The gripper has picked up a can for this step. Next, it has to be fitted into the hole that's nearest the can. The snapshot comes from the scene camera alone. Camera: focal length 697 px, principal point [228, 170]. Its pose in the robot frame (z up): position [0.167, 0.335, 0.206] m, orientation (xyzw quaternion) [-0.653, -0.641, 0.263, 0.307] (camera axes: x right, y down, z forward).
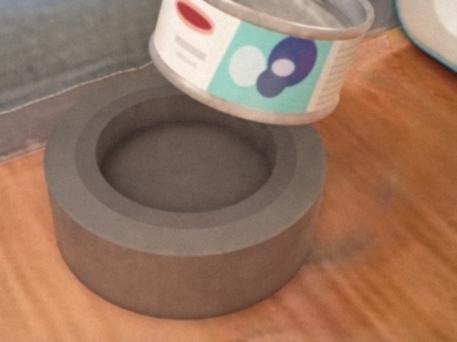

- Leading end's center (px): [244, 70]
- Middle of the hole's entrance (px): [187, 148]
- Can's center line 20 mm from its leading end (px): [262, 16]
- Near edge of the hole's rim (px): [181, 212]
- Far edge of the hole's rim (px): [191, 94]
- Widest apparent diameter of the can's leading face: 197 px
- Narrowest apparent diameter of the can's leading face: 84 px
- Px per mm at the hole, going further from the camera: 1.7
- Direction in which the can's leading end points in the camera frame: [-0.28, 0.79, 0.55]
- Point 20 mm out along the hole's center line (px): [187, 105]
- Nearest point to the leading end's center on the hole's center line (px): [188, 63]
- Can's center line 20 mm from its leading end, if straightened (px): [248, 18]
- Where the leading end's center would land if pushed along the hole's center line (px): [237, 154]
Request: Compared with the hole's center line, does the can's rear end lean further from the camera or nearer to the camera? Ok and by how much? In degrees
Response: Further, 7.6°
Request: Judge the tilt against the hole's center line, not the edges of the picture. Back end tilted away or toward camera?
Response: away
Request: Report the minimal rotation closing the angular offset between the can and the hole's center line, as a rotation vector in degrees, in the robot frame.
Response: [14, 7, 0]
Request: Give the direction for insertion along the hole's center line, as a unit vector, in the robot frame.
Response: [0.00, 0.00, -1.00]
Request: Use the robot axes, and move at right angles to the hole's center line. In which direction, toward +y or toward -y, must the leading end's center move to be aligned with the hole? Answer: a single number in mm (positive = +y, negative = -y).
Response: -19.0
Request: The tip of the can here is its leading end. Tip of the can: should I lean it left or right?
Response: Right.
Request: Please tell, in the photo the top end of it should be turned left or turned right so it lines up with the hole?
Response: left
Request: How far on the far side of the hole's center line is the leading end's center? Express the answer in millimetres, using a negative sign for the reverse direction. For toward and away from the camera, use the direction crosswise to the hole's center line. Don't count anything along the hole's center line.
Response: -2.4
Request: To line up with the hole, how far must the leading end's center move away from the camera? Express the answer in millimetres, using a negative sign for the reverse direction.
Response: 2.4
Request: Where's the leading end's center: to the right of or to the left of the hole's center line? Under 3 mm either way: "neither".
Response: Right
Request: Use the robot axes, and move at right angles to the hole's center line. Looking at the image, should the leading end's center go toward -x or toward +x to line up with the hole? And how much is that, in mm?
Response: -x, 3.4 mm
